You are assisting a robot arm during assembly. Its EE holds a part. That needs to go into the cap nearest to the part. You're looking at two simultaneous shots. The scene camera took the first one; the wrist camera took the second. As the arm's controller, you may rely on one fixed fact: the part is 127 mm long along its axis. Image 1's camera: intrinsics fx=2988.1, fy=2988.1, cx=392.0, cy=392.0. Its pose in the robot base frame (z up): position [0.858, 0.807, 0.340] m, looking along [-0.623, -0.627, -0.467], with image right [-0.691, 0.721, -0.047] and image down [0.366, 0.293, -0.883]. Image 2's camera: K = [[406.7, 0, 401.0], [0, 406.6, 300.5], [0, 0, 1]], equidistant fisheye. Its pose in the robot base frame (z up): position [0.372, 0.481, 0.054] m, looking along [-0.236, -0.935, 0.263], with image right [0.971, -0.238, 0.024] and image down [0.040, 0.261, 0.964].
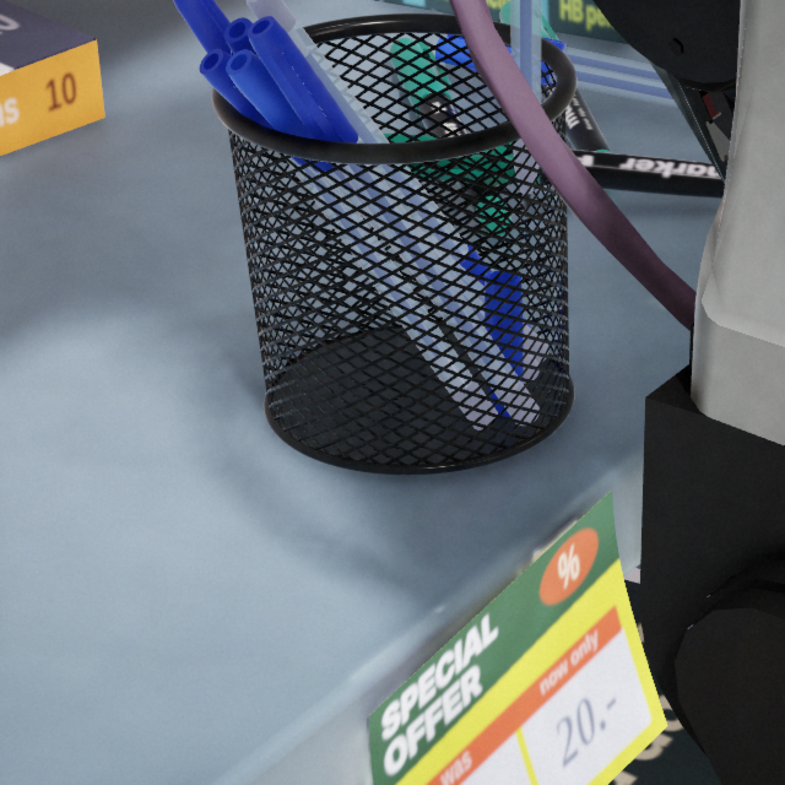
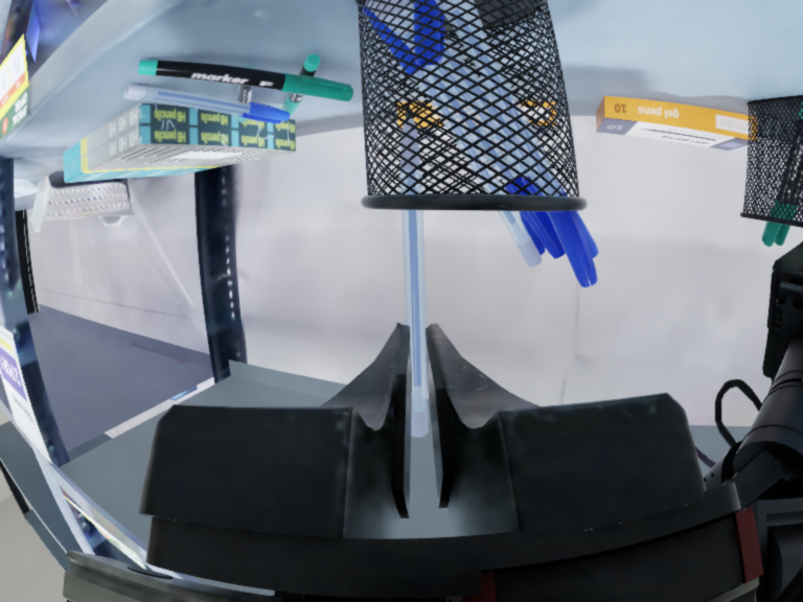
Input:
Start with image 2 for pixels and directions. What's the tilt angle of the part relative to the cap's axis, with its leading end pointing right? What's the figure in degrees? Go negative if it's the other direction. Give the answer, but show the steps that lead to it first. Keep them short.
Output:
Leading end at (408, 103)
50 mm back along its center line: (413, 240)
If it were straight, that would be at (411, 240)
The difference has a component of 2.0 px right
At about 2.78 px/mm, that's 2.0 / 2.78 = 0.7 mm
Its rear end leans asin(0.7 / 50) = 1° that way, so its leading end points left
=> -1
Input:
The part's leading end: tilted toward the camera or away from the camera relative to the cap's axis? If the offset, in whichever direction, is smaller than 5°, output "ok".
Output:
ok
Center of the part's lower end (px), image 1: (526, 212)
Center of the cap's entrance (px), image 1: (503, 277)
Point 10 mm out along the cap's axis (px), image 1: (502, 241)
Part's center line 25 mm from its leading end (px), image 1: (526, 124)
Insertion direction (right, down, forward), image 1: [0.05, 0.88, 0.47]
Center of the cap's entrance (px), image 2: (428, 62)
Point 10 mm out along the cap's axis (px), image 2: (428, 87)
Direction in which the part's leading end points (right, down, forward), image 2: [-0.04, -0.98, -0.21]
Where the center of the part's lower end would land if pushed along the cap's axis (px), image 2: (407, 61)
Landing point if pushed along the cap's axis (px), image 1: (528, 269)
